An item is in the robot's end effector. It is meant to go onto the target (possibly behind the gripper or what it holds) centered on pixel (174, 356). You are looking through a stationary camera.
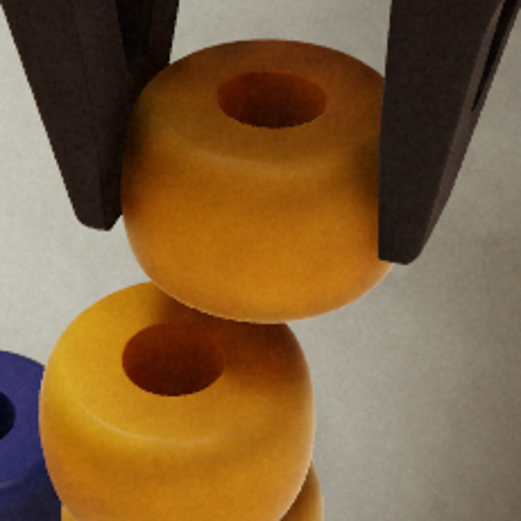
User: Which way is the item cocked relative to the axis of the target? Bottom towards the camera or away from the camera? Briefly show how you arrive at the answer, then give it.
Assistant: Bottom at (261, 256)
10 mm back along its center line: (267, 172)
If it were straight, that would be at (261, 182)
The difference has a component of 11.1 px away from the camera
At about 6.86 px/mm, that's 11.1 / 6.86 = 1.6 mm
Its top leans asin(1.6 / 10) = 9° that way, so its bottom points towards the camera
Answer: Towards
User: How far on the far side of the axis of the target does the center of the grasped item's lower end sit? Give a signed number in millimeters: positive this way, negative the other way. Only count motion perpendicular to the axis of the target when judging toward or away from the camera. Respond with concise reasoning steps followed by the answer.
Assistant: Bottom at (261, 256), target at (174, 356)
Gap along the axis ≈ 8.4 mm
Pushed straight on, it lands at (261, 315)
Its miss has a component of 39.0 px away from the camera
Scale that way ≈ 6.93 px/mm
Offset = 39.0 / 6.93 = 5.6 mm
Answer: 5.6
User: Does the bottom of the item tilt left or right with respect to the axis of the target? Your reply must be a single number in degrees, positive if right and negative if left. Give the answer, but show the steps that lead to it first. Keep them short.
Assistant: Bottom at (261, 256)
10 mm back along its center line: (267, 172)
If it were straight, that would be at (261, 182)
The difference has a component of 6.1 px right
At about 10.29 px/mm, that's 6.1 / 10.29 = 0.6 mm
Its top leans asin(0.6 / 10) = 3° that way, so its bottom points left
Answer: -3
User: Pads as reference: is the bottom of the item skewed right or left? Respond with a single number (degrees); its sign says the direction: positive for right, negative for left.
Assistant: 0
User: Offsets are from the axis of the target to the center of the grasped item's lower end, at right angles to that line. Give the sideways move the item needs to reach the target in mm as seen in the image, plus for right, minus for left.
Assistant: -9.0 mm
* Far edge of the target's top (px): (174, 271)
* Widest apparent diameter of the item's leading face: 258 px
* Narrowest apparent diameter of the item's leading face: 144 px
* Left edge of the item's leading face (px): (133, 254)
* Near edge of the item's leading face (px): (266, 332)
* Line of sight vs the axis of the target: 44°
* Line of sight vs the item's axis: 56°
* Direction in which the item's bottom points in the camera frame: [0.04, 0.77, 0.64]
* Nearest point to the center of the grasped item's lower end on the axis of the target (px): (172, 298)
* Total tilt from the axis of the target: 10°
